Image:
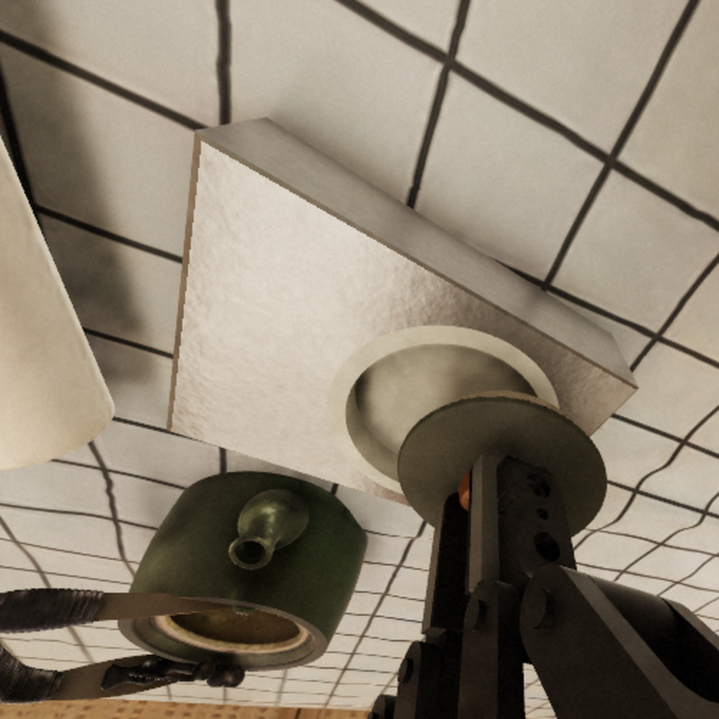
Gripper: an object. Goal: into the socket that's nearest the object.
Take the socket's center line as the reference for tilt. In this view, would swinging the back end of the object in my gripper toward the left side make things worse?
Yes
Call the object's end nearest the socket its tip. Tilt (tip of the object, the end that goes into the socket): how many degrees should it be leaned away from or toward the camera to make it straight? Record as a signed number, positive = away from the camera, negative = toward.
-4°
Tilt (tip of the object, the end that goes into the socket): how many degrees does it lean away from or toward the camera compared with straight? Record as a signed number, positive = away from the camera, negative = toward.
4°
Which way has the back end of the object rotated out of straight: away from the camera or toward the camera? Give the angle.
Toward the camera, 4°
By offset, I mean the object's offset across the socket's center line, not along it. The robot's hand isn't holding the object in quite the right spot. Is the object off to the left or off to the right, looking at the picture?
It's off to the right.
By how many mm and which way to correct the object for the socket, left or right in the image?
18.3 mm left
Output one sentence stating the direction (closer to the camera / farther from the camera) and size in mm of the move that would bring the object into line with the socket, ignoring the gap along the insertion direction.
Move it 4.4 mm closer to the camera.
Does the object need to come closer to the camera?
Yes.
